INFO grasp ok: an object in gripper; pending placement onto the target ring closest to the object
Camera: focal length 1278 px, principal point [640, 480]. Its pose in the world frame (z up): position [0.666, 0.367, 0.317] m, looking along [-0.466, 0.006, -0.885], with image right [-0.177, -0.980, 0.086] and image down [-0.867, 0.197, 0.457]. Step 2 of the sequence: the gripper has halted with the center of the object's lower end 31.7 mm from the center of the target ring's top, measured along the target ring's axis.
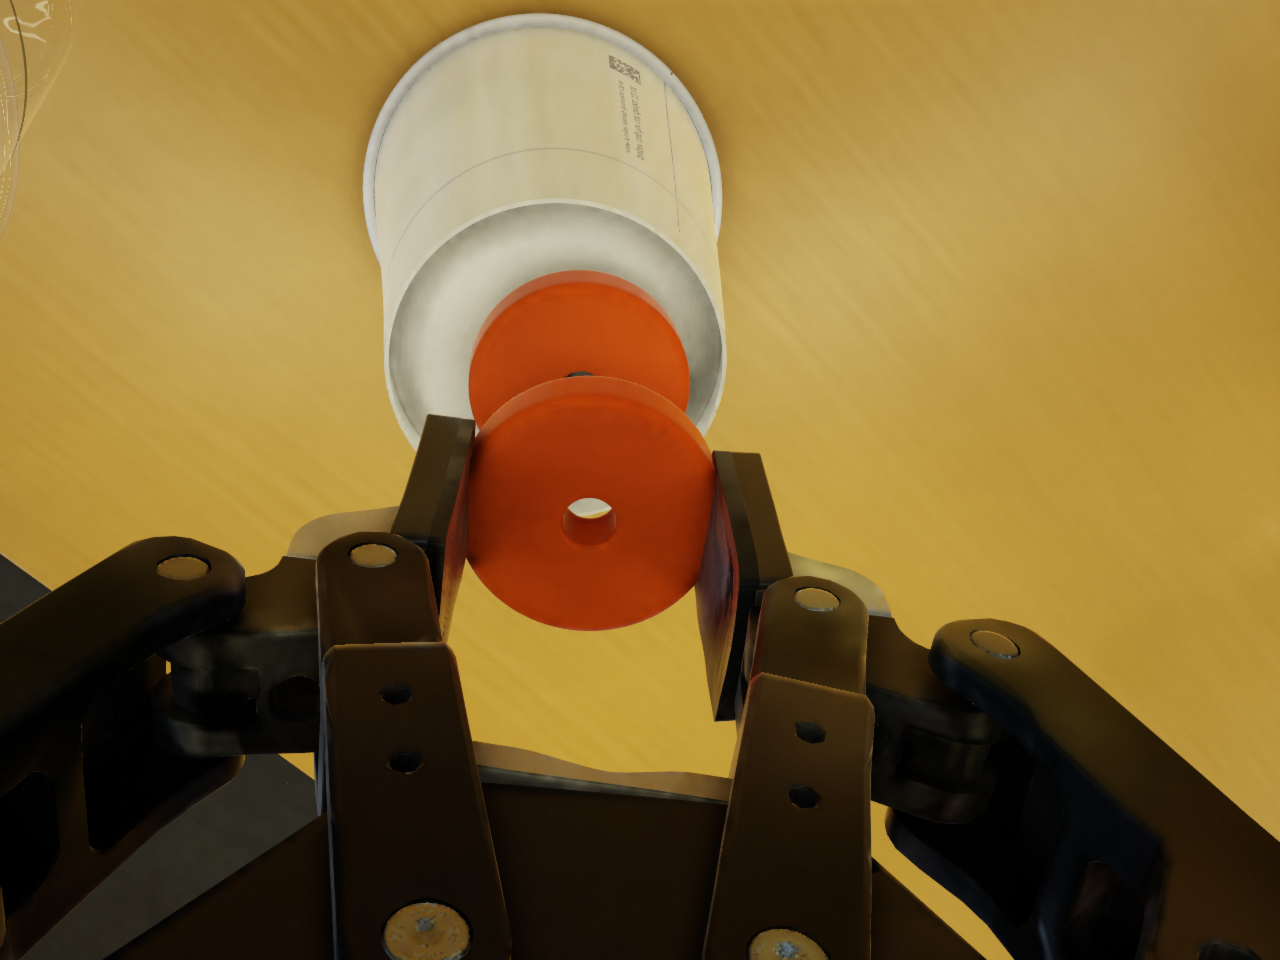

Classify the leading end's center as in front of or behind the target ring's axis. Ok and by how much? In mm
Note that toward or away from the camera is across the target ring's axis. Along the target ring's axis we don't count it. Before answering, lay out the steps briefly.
Leading end at [590, 491], target ring at [580, 392]
Gap along the axis ≈ 31.7 mm
Pushed straight on, it lands at [580, 403]
Its miss has a component of 10.5 px away from the viewer
Scale that way ≈ 5.46 px/mm
Offset = 10.5 / 5.46 = 1.9 mm
Answer: 1.9 mm behind
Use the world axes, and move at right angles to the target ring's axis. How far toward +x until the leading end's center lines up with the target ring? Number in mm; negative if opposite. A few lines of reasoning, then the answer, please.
Move to the right ≈ 0.2 mm, along [-0.10, -1.00, 0.00]
Move away from the viewer ≈ -1.9 mm, along [-1.00, 0.10, 0.00]
x: 0.2 × -0.1 + -1.9 × -1.0 = 1.9 mm
Answer: 1.9
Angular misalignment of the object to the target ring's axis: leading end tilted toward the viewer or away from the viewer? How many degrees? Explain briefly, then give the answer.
Leading end at [590, 491]
10 mm back along its center line: [589, 523]
If it were straight, that would be at [593, 524]
The difference has a component of 1.2 px toward the viewer
At about 6.25 px/mm, that's 1.2 / 6.25 = 0.2 mm
Its tail end leans asin(0.2 / 10) = 1° that way, so its leading end points away from the viewer
Answer: 1 degree away
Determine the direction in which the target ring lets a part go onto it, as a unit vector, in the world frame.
[0.00, 0.00, -1.00]
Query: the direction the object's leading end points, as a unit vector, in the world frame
[-0.03, -0.06, -1.00]
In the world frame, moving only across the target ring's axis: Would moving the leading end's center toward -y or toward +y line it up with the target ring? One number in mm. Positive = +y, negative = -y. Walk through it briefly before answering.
Move to the right ≈ 0.2 mm, along [-0.10, -1.00, 0.00]
Move away from the viewer ≈ -1.9 mm, along [-1.00, 0.10, 0.00]
y: 0.2 × -1.0 + -1.9 × 0.1 = -0.4 mm
Answer: -0.4
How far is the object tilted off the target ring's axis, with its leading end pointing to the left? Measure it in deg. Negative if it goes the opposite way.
-3
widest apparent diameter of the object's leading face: 255 px
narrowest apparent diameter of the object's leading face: 226 px
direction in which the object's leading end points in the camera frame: [-0.03, -0.45, 0.89]
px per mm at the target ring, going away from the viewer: 5.5
